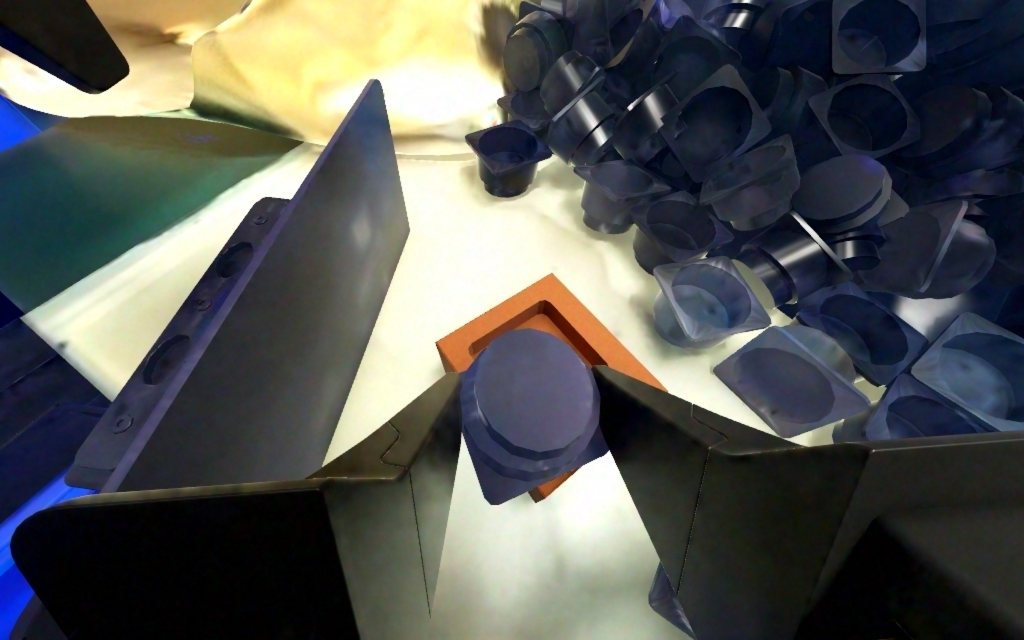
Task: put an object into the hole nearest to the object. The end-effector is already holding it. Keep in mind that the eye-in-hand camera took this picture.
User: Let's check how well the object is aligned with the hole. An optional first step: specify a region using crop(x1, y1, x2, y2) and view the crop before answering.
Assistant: crop(330, 150, 820, 640)
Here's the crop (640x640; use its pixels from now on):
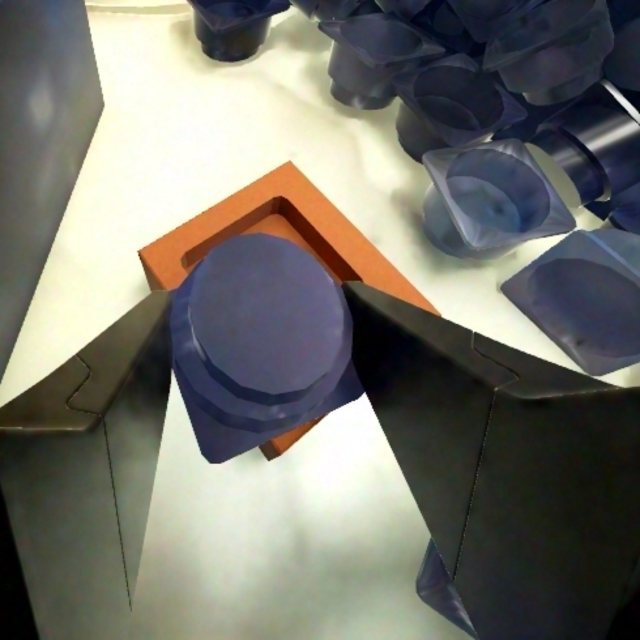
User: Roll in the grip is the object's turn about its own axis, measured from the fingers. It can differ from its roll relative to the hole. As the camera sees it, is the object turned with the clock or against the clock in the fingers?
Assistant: against
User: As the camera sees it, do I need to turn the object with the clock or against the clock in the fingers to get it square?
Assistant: with
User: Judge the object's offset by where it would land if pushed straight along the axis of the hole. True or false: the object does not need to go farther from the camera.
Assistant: False
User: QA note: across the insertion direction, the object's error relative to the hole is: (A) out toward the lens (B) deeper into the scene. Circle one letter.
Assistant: A
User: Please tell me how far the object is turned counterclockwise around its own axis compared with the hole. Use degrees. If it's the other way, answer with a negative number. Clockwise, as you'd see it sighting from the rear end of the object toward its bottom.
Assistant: -14
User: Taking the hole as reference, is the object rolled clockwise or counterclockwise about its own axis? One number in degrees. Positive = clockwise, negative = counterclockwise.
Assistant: 14
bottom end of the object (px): (255, 345)
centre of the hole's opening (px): (272, 272)
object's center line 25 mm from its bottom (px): (264, 312)
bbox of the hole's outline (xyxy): [175, 192, 370, 372]
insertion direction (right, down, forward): [-0.04, 0.50, 0.86]
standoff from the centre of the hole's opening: 15 mm
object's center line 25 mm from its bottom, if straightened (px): (264, 313)
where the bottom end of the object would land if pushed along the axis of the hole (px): (251, 359)
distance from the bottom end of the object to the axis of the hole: 28 mm
